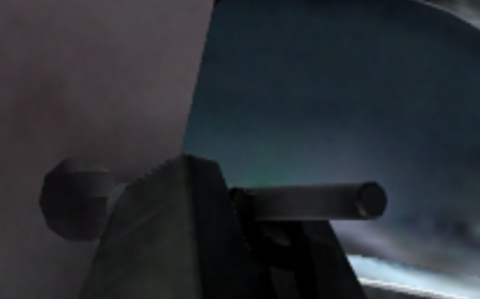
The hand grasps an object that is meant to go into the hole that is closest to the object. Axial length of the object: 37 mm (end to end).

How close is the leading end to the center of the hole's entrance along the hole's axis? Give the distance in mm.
1.1 mm
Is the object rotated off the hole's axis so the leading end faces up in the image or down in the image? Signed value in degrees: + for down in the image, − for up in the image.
1
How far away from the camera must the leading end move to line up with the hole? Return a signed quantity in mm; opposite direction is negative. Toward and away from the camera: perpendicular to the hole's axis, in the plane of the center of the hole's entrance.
-3.9
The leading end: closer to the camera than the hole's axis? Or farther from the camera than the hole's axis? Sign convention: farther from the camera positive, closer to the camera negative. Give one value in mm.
3.9
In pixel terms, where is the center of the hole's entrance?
[79, 199]
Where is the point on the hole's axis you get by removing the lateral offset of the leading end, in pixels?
[84, 199]
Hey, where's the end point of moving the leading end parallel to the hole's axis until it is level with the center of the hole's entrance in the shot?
[120, 206]
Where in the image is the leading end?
[126, 206]
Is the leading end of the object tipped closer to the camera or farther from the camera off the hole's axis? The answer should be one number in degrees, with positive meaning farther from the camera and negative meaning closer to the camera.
0
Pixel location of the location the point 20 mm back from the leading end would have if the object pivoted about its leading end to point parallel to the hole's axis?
[242, 209]
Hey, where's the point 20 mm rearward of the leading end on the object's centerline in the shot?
[243, 203]
